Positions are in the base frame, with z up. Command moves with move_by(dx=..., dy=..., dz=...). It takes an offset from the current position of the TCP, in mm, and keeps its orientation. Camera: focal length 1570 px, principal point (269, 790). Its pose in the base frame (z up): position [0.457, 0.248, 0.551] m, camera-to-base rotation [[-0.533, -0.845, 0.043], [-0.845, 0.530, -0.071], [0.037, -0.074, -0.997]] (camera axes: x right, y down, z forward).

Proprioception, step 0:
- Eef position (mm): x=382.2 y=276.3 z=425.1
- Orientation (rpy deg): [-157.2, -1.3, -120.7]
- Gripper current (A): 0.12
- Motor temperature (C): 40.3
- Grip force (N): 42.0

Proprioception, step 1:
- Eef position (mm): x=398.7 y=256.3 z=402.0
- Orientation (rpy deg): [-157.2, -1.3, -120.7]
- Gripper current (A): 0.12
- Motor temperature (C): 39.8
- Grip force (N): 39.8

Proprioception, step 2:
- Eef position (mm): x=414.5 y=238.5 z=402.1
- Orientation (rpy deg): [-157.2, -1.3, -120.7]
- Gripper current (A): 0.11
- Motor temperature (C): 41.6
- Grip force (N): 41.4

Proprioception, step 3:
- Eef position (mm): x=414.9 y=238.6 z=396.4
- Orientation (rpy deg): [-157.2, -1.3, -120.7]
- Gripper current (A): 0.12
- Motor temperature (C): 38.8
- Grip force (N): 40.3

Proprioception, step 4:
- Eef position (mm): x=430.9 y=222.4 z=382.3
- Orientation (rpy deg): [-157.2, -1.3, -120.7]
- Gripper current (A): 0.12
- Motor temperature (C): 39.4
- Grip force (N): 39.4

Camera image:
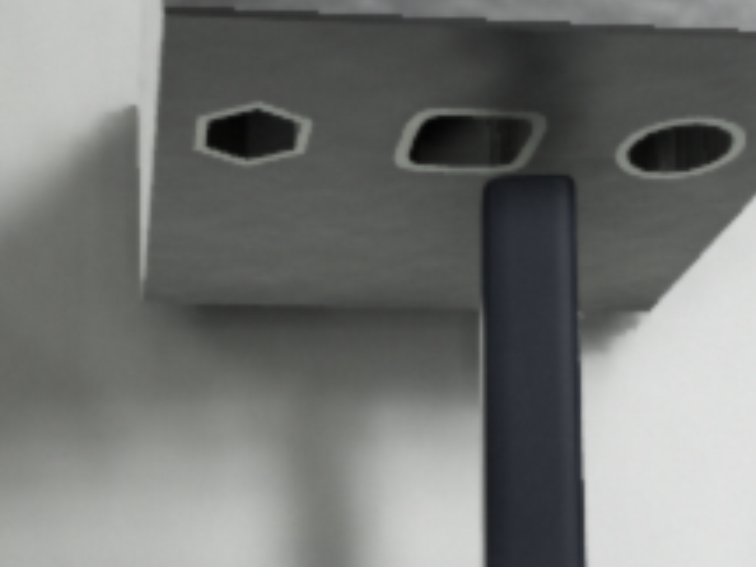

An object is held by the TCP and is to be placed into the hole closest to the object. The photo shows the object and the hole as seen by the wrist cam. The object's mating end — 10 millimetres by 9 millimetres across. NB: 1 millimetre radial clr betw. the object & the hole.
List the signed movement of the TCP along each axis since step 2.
x=16.4 y=-16.1 z=-19.8
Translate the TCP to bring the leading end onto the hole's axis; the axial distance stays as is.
move_by(dx=3.3, dy=5.5, dz=2.7)
